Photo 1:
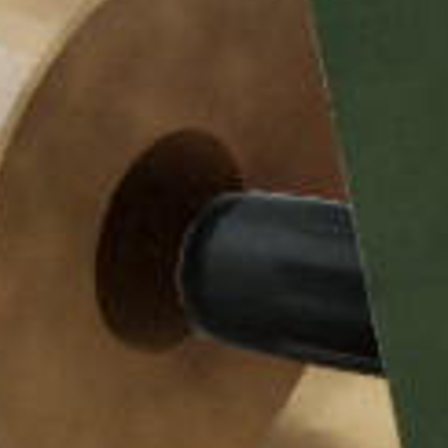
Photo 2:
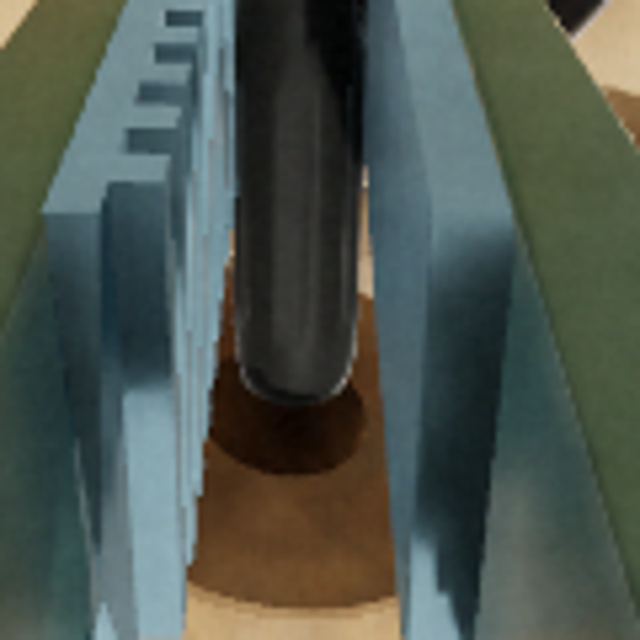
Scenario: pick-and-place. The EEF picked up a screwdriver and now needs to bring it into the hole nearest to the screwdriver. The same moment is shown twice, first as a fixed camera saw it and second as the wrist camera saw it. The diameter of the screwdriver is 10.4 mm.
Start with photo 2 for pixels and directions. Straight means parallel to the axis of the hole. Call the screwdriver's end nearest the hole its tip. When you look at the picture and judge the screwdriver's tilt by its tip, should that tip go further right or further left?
The tip should go further left.
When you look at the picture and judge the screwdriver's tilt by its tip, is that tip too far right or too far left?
The tip is too far right.
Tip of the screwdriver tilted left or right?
Right
